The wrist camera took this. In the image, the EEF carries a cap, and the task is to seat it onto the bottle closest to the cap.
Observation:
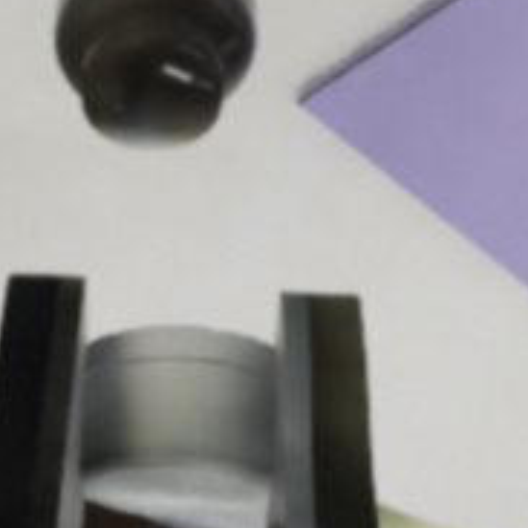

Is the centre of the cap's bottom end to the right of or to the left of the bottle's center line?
right
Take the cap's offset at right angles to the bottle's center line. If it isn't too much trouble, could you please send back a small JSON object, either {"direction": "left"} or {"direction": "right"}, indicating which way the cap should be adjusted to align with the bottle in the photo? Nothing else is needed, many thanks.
{"direction": "left"}
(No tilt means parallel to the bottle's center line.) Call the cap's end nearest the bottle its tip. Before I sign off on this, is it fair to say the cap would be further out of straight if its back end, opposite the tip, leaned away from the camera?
Yes
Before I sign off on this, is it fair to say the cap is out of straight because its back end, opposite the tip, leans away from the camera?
Yes
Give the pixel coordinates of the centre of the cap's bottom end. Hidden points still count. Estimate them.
[183, 363]
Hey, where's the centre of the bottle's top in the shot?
[151, 102]
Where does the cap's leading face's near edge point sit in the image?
[186, 324]
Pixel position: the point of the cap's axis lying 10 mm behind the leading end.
[179, 459]
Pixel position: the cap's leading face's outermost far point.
[180, 398]
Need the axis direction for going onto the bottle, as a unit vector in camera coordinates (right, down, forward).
[0.08, -0.82, 0.56]
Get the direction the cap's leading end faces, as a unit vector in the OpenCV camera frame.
[0.08, -0.94, 0.33]
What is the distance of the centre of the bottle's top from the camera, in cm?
16.7 cm
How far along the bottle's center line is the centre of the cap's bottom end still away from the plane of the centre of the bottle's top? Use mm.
36.1 mm
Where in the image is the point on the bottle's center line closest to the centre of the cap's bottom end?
[137, 360]
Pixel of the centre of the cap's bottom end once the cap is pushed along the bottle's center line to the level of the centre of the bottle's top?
[191, 105]
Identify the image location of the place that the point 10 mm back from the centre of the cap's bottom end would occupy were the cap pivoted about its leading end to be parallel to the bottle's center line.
[180, 448]
